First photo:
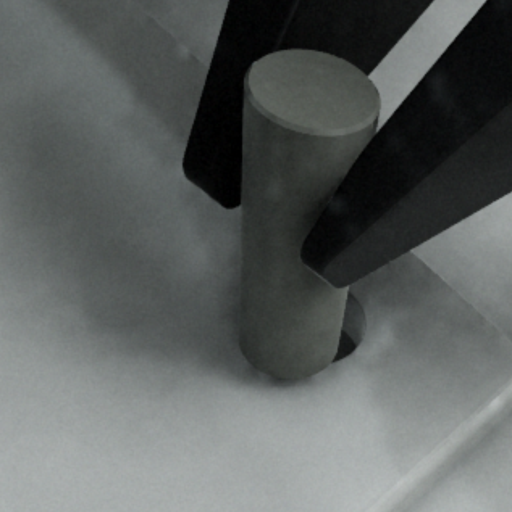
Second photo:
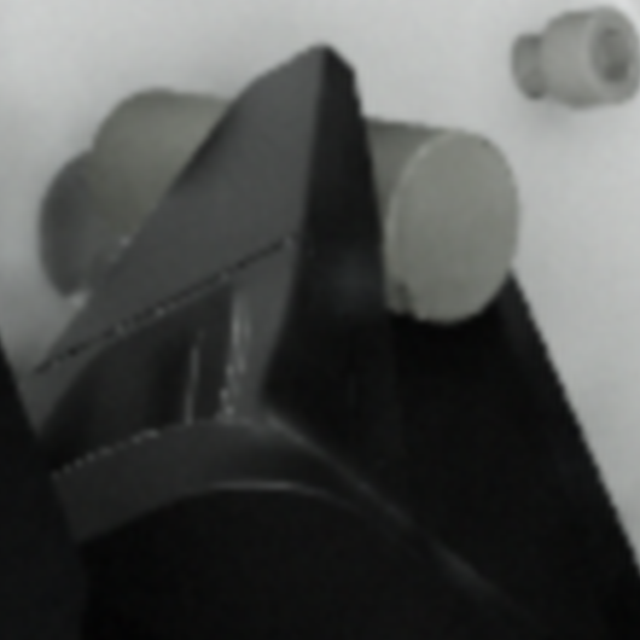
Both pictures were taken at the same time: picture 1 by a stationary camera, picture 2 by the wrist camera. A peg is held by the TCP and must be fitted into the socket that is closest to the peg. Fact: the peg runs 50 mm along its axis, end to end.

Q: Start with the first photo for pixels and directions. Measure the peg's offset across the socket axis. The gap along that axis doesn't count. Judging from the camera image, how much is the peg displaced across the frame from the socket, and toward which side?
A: 4.5 mm toward the left

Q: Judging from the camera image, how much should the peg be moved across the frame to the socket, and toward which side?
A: 4.5 mm toward the right

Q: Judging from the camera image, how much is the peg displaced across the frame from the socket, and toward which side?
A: 4.5 mm toward the left

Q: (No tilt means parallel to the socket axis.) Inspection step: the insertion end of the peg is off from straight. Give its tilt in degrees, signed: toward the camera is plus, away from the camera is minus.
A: 8°

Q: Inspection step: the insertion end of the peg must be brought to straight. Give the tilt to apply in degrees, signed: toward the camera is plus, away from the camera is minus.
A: -8°

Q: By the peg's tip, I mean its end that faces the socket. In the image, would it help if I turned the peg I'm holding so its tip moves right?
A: Yes

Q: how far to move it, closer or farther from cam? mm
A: farther, 6.0 mm
